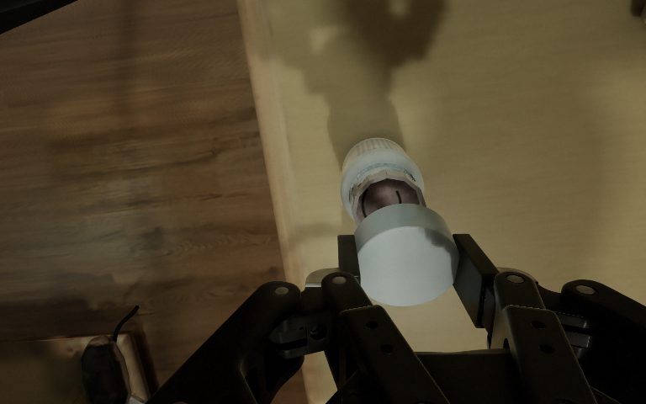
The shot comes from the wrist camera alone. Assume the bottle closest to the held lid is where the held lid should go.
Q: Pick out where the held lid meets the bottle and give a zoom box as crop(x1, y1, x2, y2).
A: crop(320, 140, 510, 330)
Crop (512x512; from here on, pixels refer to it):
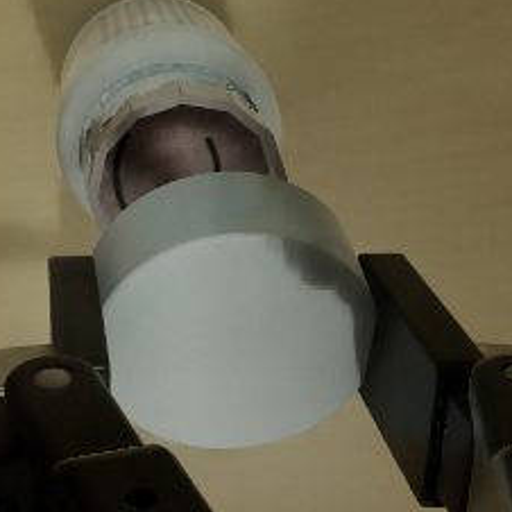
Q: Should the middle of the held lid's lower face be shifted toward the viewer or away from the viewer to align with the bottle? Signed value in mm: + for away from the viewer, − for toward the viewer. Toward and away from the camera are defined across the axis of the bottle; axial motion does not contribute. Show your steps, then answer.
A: Leading end at (219, 282), bottle at (187, 189)
Gap along the axis ≈ 29.6 mm
Pushed straight on, it lands at (199, 221)
Its miss has a component of 33.7 px away from the viewer
Scale that way ≈ 4.87 px/mm
Offset = 33.7 / 4.87 = 6.9 mm
Answer: -6.9
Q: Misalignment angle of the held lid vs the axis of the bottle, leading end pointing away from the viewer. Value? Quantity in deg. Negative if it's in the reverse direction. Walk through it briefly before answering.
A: If it were straight, the held lid would be seen about 25° from end-on
It's seen about 39° from end-on
Its back end leans 39 - 25 = 14° away from the viewer, so its leading end points toward the viewer
Answer: -14
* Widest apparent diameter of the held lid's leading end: 269 px
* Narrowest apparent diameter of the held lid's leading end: 207 px
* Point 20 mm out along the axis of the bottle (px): (199, 225)
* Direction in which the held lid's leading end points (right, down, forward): [0.04, -0.53, 0.85]
